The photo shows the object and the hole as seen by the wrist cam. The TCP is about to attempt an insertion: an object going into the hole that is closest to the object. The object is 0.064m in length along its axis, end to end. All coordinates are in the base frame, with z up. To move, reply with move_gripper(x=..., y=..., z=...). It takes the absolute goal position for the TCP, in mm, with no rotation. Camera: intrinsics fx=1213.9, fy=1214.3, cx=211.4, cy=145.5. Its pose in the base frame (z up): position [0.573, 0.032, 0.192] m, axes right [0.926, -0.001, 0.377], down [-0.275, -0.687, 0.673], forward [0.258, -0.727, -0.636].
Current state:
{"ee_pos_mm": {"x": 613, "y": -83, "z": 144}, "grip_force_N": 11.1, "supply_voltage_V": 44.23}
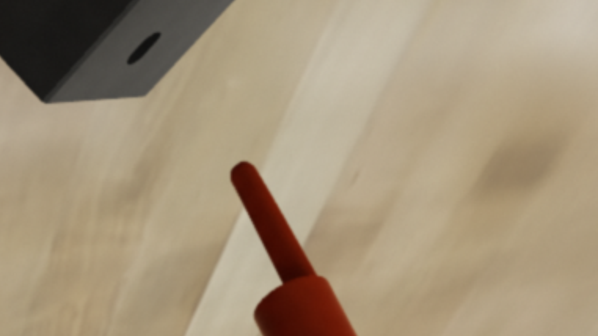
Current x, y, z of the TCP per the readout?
{"x": 613, "y": -83, "z": 144}
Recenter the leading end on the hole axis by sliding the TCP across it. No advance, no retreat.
move_gripper(x=617, y=-88, z=140)
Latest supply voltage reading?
44.23 V
